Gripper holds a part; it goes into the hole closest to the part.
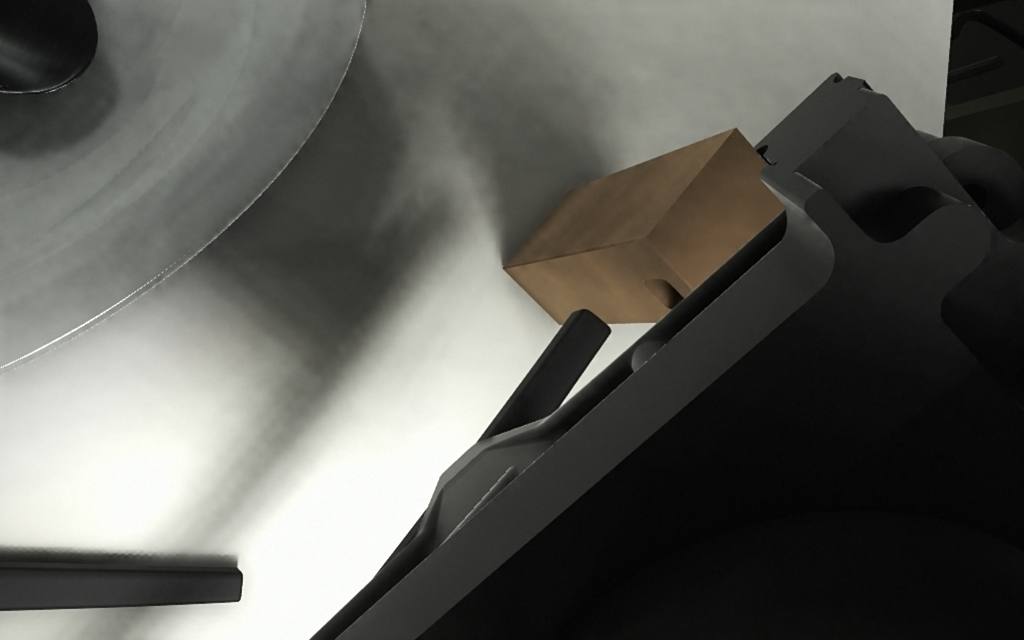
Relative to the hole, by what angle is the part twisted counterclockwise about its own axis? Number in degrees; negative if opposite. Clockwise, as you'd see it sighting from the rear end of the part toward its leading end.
7.0

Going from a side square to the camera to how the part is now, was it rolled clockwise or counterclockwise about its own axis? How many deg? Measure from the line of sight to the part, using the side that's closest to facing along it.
13.5° clockwise

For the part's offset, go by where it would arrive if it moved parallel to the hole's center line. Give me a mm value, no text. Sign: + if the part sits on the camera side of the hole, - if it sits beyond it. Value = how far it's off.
-1

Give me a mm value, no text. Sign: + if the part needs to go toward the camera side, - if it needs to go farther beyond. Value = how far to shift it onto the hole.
1

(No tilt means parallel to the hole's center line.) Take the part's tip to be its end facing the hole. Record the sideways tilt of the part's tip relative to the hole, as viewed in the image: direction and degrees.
Left, 3.3°

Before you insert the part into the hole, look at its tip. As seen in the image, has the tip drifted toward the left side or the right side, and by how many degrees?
The left side, 3.3 degrees
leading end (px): (593, 320)
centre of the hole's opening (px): (666, 294)
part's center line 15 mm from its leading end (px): (556, 371)
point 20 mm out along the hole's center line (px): (615, 358)
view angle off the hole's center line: 67.8°
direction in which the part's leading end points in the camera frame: [0.58, -0.77, 0.26]
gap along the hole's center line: 16 mm
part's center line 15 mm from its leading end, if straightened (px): (553, 369)
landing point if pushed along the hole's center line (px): (633, 271)
